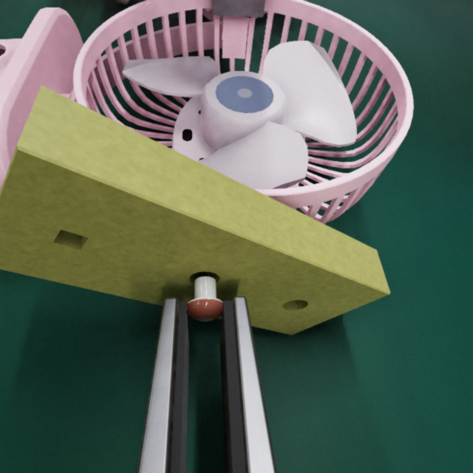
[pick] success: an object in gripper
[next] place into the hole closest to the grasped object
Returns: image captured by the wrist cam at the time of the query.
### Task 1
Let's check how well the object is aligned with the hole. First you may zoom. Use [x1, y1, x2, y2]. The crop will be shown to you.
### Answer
[160, 230, 260, 330]
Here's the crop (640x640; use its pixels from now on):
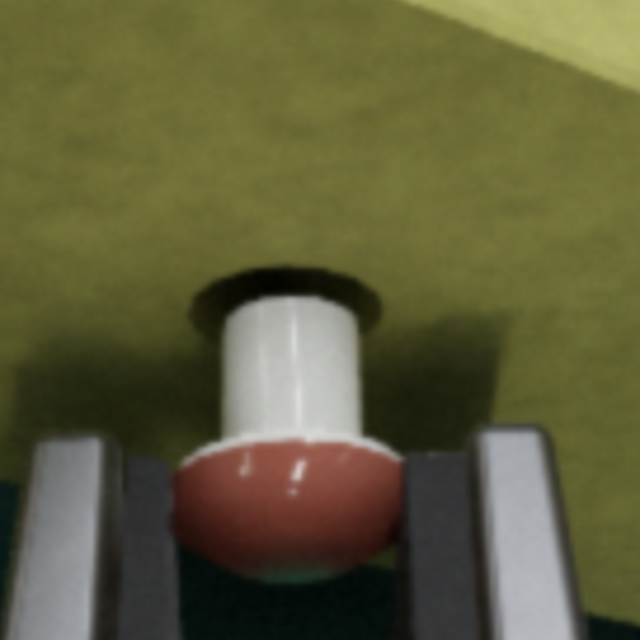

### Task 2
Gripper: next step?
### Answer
Move the object 1.8 mm away from the viewer. Then push it straight in.
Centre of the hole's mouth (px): [285, 312]
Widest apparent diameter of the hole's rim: 192 px
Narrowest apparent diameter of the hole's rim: 88 px
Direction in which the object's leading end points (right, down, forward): [-0.06, -0.83, 0.56]
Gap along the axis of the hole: 1.8 mm
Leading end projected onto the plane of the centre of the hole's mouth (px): [290, 295]
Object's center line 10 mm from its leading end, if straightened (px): [292, 513]
